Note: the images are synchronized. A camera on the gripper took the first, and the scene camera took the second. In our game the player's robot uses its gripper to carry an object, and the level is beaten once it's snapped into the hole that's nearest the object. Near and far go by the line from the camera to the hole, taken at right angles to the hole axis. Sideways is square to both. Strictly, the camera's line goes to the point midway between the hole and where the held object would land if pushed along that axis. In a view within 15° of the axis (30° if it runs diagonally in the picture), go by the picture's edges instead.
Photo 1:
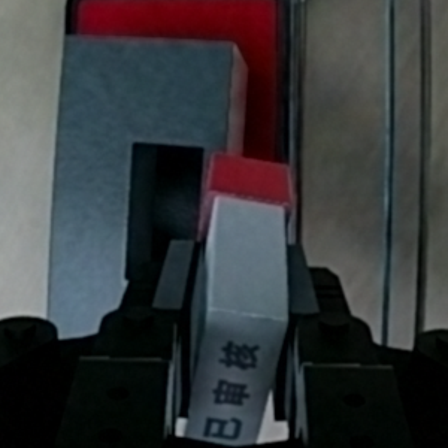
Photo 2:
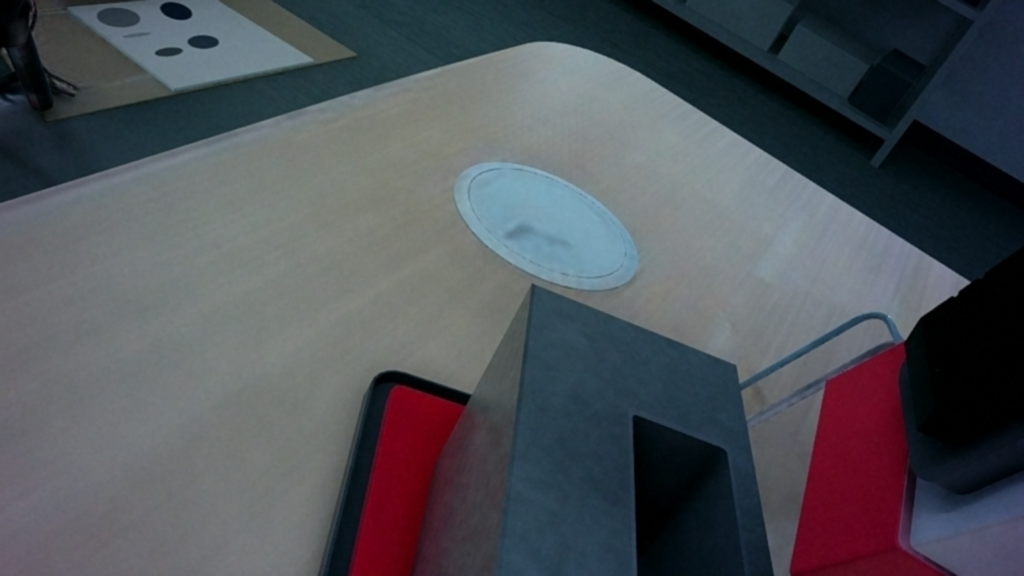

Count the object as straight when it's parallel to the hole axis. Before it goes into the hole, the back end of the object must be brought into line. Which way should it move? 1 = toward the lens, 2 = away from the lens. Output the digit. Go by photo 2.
2
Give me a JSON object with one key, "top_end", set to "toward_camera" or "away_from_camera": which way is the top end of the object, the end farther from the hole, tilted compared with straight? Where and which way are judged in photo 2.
{"top_end": "toward_camera"}
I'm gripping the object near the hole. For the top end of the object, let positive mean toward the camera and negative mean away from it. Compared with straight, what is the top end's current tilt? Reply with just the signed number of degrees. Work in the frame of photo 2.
15.7
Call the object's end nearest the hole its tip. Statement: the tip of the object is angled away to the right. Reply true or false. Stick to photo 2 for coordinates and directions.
false
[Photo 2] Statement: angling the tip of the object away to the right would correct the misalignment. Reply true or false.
true
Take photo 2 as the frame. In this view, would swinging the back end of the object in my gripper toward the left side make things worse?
No
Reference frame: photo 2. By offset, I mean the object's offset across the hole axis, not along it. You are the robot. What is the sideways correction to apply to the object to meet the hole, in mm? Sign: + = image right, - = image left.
-17.6 mm
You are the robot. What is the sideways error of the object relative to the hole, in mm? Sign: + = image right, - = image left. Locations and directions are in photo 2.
+17.6 mm
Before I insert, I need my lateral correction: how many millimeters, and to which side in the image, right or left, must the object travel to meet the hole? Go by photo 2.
17.6 mm, left
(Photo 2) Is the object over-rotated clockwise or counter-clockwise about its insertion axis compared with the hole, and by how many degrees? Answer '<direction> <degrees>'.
clockwise 7.3
